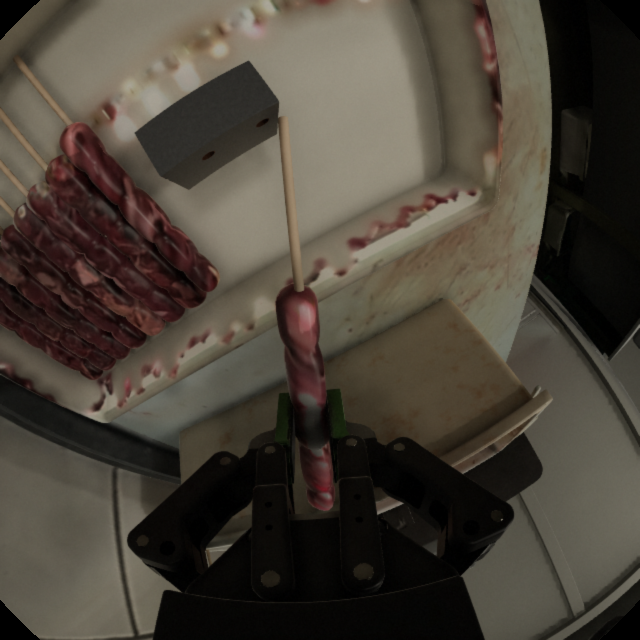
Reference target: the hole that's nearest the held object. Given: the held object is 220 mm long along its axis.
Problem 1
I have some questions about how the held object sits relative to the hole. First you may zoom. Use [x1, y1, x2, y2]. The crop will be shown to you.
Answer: [250, 80, 350, 180]
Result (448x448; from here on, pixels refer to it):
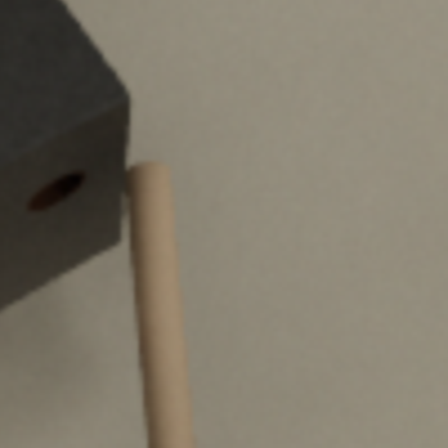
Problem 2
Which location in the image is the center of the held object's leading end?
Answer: (147, 167)
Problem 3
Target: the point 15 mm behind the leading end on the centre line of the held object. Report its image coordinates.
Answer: (159, 319)
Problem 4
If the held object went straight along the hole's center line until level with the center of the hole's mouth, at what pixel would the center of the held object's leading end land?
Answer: (133, 147)
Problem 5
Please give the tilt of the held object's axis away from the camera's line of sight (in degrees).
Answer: 69 deg
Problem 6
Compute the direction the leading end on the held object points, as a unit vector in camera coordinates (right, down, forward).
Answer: [-0.08, -0.94, -0.33]
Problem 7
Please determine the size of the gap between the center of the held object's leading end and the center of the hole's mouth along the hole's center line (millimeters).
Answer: 2.5 mm
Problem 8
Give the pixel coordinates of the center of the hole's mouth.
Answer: (56, 191)
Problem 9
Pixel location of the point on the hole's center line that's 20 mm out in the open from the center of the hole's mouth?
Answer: (171, 363)
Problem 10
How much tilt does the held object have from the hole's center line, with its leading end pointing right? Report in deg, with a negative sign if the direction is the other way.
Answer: 26
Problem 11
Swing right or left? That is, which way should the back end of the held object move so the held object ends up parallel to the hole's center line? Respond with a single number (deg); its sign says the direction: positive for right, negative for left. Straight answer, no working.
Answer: 26
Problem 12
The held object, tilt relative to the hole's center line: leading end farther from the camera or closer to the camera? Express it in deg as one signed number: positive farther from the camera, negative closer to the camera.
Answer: 4
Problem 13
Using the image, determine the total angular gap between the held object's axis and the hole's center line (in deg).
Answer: 26 deg
